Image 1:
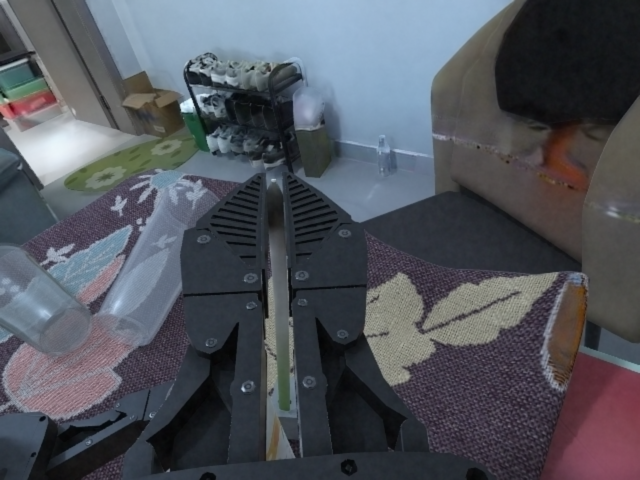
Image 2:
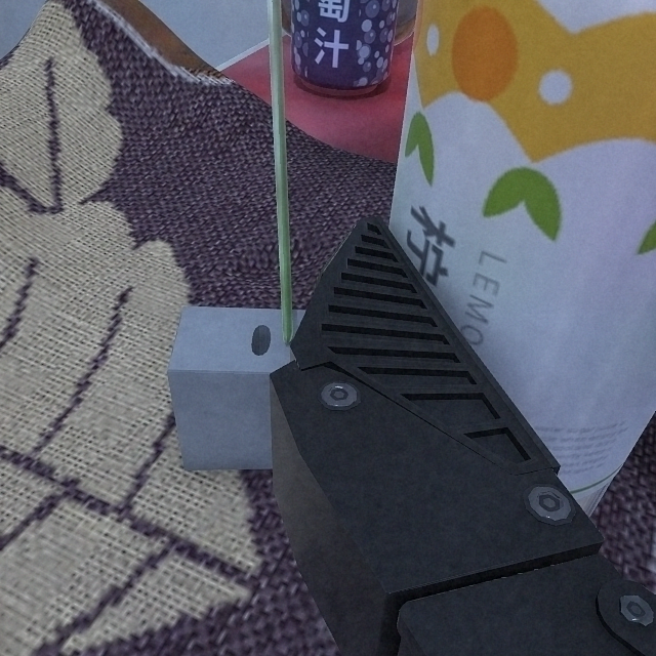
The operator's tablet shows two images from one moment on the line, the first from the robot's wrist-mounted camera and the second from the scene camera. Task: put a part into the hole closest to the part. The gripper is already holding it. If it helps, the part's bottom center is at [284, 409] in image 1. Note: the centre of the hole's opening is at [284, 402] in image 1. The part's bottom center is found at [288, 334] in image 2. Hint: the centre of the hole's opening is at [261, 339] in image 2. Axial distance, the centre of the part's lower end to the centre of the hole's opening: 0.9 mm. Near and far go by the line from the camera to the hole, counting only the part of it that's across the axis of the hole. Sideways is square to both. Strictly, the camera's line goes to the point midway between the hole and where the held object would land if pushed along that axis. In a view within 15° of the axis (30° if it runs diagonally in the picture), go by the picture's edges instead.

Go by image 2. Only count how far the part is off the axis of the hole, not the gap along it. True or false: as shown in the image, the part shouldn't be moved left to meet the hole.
False
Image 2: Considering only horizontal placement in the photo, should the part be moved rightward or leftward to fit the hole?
It should be moved leftward.
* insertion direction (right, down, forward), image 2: [-0.06, 0.74, 0.67]
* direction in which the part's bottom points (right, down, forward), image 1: [-0.03, 0.77, 0.63]
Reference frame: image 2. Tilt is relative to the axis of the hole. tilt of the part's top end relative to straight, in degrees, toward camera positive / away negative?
-11°
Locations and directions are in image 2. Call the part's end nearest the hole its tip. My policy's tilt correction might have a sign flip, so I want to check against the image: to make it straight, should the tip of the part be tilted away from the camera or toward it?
The tip should be tilted away from the camera.
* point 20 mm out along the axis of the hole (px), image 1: [278, 388]
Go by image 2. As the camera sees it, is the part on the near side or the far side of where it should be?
the far side
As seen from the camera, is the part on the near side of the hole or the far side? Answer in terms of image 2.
far
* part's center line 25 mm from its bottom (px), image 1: [283, 391]
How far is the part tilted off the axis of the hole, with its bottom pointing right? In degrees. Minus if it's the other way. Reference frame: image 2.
3
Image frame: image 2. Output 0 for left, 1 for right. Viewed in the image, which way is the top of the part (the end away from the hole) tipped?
0
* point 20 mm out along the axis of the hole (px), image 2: [259, 274]
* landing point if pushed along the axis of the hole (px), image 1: [284, 410]
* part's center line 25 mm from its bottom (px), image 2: [284, 239]
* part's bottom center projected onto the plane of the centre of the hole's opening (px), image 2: [288, 336]
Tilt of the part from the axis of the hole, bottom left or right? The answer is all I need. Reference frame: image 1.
left
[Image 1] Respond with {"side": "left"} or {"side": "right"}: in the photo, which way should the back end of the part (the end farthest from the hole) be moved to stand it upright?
{"side": "left"}
